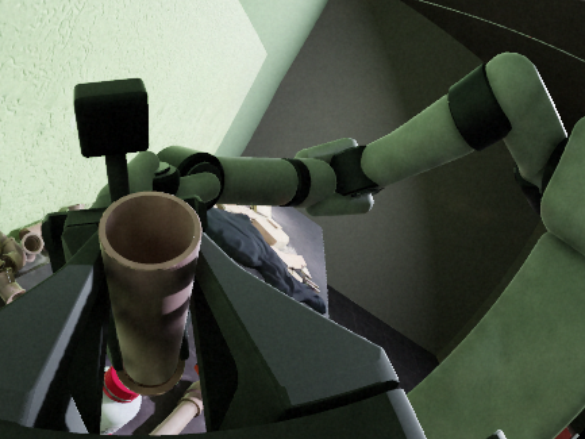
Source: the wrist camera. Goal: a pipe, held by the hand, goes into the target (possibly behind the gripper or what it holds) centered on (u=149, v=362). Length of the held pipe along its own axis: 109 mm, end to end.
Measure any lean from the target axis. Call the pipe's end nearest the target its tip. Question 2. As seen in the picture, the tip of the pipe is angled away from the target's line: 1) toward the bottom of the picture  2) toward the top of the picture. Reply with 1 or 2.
1

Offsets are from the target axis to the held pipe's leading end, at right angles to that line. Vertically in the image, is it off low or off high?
Low
